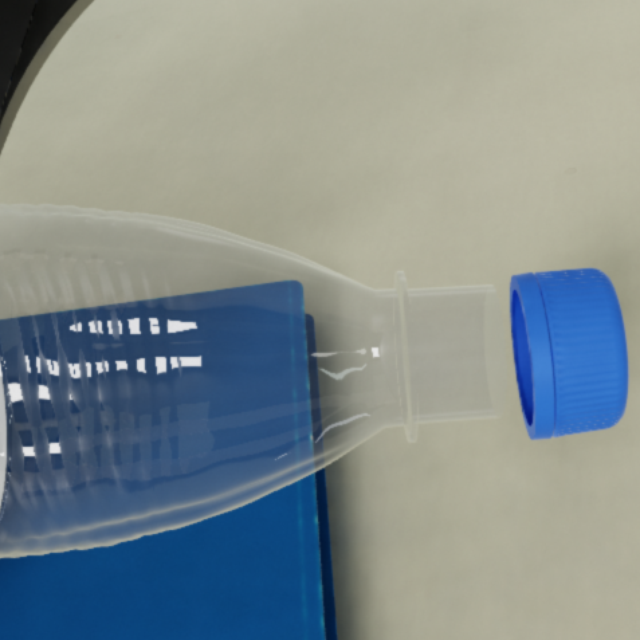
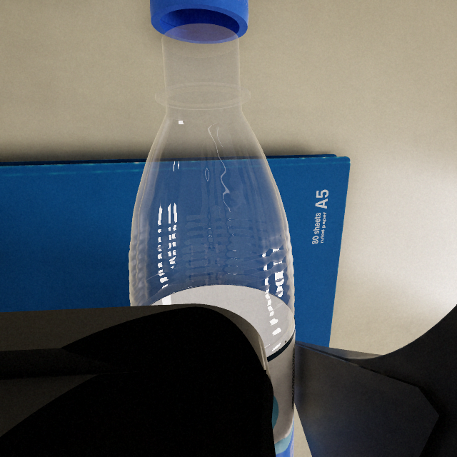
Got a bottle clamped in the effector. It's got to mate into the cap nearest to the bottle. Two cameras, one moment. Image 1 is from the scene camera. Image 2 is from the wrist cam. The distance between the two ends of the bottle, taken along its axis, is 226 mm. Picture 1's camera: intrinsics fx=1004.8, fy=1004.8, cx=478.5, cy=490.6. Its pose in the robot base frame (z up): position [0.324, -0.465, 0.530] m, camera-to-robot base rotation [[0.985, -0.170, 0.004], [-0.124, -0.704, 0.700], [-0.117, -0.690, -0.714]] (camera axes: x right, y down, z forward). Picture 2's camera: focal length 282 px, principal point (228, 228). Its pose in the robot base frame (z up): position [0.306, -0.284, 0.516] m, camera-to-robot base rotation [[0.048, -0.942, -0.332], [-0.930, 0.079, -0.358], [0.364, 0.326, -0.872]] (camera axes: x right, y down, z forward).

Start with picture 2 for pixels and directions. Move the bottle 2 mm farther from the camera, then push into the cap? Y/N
No. Swing the bottle's back end 3° left and 5° farther from the camera, pivoting on its leading end. Then make that move, and guide it straight in.
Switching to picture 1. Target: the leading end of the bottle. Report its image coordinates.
(494, 351)
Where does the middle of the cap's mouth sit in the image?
(522, 358)
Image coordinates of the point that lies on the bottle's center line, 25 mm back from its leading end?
(362, 360)
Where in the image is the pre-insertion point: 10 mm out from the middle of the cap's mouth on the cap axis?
(470, 365)
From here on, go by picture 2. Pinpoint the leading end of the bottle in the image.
(200, 42)
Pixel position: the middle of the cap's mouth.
(200, 27)
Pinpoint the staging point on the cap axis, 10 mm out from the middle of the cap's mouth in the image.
(200, 61)
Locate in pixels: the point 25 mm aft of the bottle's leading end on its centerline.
(205, 123)
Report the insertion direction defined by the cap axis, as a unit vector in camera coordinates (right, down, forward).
[0.02, -0.96, -0.28]
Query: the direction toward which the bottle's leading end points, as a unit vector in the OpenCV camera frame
[-0.04, -0.98, -0.21]
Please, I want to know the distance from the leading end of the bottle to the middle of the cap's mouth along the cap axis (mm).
5
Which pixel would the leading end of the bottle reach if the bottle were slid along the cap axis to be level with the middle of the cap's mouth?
(200, 24)
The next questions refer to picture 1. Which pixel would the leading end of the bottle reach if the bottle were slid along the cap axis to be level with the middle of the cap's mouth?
(521, 348)
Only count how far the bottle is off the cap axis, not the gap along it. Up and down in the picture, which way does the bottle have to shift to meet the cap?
Down
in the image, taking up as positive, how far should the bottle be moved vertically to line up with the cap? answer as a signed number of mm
-2 mm
